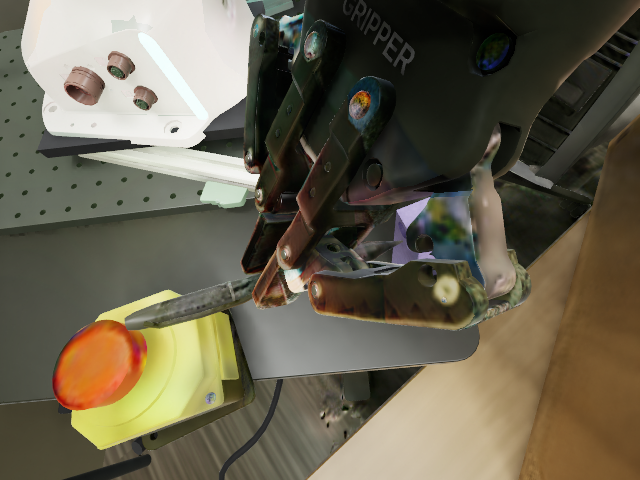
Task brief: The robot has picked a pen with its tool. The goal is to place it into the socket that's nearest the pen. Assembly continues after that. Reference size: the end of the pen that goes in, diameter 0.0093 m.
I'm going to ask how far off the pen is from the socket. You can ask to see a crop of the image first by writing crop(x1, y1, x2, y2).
crop(340, 180, 440, 280)
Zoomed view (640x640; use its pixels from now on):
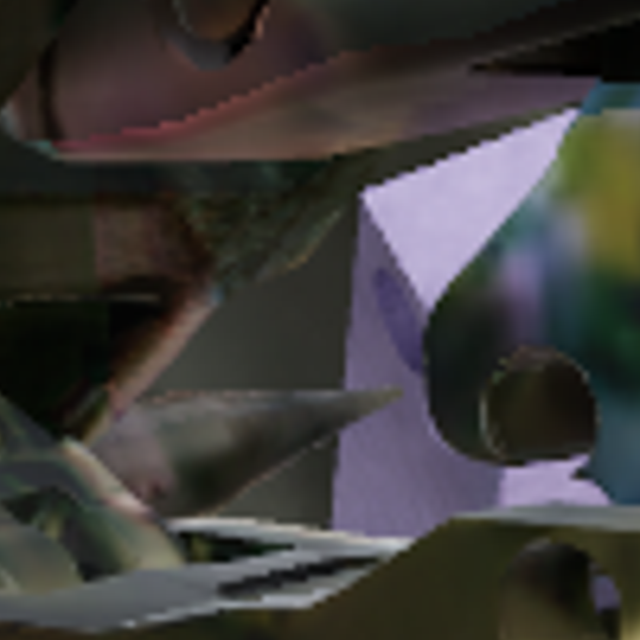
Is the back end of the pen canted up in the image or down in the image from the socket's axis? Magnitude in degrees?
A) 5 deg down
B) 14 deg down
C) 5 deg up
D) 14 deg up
C
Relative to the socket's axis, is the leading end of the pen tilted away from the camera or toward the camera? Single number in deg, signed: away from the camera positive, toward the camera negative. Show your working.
If it were straight, the pen would be seen about 75° from end-on
It's seen about 56° from end-on
Its back end leans 75 - 56 = 19° toward the camera, so its leading end points away from the camera
=> 19
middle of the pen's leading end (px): (398, 392)
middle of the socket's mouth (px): (399, 321)
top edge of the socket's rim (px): (377, 267)
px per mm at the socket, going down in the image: 11.2
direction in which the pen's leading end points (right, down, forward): [0.90, -0.24, 0.36]
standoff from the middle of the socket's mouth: 2.8 mm
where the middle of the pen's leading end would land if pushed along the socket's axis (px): (427, 380)
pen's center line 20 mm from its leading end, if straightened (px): (190, 474)
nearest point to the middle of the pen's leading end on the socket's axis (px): (370, 332)
